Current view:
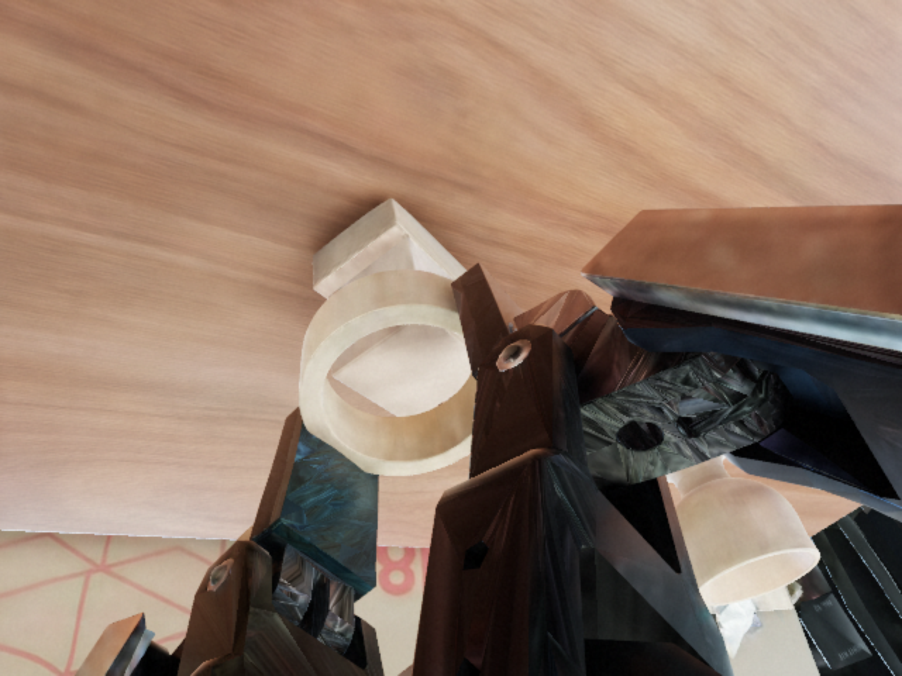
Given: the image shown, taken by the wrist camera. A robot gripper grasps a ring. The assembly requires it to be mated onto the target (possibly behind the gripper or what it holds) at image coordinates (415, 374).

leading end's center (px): [400, 355]
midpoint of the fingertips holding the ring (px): [411, 370]
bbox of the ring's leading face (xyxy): [302, 267, 494, 428]
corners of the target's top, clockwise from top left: [329, 377], [423, 311], [495, 370], [408, 425]
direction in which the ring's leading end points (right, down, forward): [-0.17, -0.52, 0.84]
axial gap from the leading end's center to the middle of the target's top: 7.8 mm
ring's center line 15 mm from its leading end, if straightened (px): [410, 410]
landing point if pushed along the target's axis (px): [396, 329]
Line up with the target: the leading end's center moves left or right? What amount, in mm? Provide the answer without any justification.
right, 2.4 mm
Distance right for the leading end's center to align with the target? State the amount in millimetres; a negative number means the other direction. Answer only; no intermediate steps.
2.4
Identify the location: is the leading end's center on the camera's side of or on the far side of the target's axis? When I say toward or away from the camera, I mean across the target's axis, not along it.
camera's side
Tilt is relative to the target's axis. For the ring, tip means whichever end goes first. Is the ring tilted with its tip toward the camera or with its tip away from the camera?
It's tilted 13° with its tip away from the camera.
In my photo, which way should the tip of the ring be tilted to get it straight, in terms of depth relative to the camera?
Toward the camera
